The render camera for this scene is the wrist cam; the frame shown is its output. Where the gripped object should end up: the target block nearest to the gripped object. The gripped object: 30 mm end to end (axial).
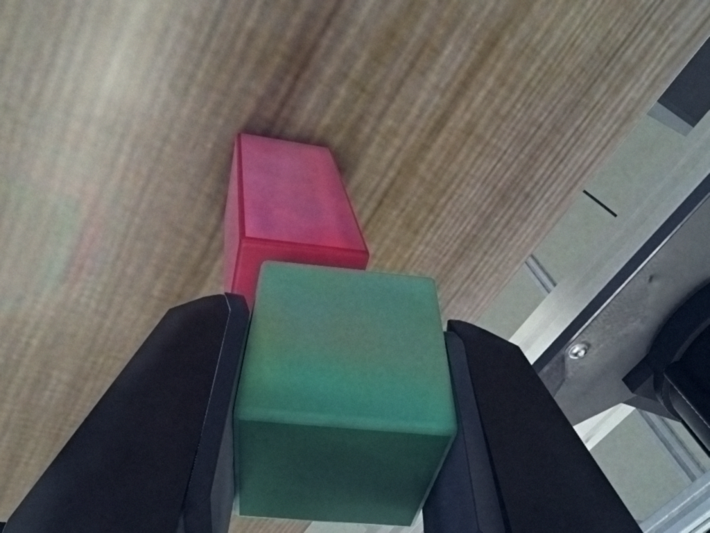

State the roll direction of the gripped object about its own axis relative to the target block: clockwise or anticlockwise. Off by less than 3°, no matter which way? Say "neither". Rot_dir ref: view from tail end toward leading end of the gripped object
anticlockwise
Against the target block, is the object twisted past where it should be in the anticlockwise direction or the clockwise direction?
anticlockwise
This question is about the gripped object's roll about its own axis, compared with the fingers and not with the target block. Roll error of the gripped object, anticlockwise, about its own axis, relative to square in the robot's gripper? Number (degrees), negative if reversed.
0
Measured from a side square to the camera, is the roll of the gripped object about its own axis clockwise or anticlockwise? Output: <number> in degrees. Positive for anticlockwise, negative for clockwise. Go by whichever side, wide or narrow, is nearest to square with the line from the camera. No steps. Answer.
-5
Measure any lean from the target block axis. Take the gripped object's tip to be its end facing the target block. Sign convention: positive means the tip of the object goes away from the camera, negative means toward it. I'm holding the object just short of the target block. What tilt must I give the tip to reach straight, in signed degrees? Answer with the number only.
5
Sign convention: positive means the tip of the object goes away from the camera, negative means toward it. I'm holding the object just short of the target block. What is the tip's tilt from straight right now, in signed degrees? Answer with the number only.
-5
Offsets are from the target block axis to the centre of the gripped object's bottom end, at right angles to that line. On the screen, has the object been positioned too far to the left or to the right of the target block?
It has been positioned too far to the right.
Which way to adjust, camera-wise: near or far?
Far.
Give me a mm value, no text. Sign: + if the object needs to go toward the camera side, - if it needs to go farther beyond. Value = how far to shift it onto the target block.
-11.0
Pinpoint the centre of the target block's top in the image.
(295, 300)
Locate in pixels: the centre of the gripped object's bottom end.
(340, 325)
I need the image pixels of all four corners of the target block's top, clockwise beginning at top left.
(239, 239), (372, 254), (341, 351), (222, 344)
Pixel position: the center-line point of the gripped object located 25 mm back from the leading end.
(336, 449)
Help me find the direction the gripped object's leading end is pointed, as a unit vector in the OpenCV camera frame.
[0.00, -0.66, 0.75]
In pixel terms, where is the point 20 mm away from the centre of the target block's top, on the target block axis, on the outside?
(305, 362)
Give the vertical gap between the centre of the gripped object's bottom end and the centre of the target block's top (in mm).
23.5 mm
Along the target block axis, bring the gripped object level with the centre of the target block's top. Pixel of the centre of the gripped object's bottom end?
(322, 254)
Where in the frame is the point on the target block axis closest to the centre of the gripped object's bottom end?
(307, 375)
